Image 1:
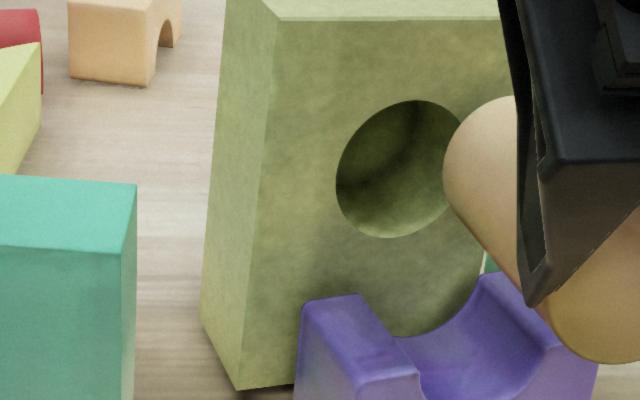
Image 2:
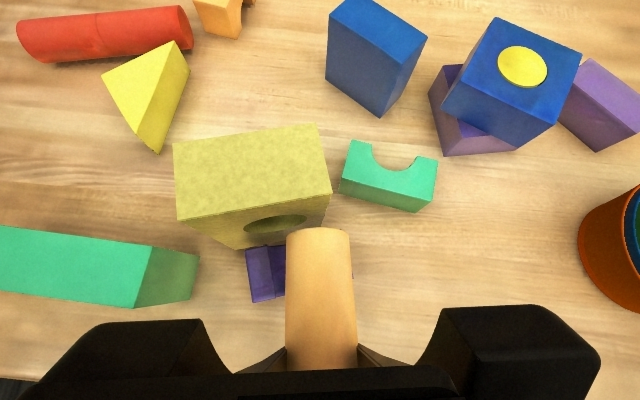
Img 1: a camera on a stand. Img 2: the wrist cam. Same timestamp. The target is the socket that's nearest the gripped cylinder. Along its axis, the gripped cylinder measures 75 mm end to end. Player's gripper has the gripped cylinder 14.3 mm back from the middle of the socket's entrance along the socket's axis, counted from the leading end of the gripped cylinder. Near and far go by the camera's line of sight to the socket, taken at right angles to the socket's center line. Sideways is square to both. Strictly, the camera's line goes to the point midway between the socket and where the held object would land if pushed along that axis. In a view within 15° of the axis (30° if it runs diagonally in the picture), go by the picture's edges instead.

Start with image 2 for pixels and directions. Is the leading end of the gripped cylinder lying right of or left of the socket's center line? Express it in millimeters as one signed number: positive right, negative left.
24.2

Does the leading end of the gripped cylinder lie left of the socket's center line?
no

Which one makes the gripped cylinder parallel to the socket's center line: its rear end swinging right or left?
right

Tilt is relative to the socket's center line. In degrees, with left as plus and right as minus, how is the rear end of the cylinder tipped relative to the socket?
+10.7°

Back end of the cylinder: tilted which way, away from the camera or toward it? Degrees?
Toward the camera, 7.1°

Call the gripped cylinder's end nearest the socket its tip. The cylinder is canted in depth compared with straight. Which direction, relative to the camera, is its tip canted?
Away from the camera

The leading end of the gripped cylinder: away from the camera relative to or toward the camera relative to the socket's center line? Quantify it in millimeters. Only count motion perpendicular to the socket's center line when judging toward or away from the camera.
toward, 7.0 mm

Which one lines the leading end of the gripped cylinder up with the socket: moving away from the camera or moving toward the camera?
away
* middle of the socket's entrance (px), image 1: (403,171)
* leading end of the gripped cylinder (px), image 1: (507,165)
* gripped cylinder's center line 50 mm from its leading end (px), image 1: (581,235)
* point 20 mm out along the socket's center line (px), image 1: (434,204)
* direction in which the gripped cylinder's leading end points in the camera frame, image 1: [-0.19, -0.36, 0.91]
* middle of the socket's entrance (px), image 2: (275,224)
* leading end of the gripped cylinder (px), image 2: (317,236)
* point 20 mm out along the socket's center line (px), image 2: (280,255)
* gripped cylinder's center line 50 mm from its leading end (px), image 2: (319,326)
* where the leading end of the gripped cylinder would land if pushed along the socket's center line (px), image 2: (312,214)
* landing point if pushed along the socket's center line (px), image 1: (483,143)
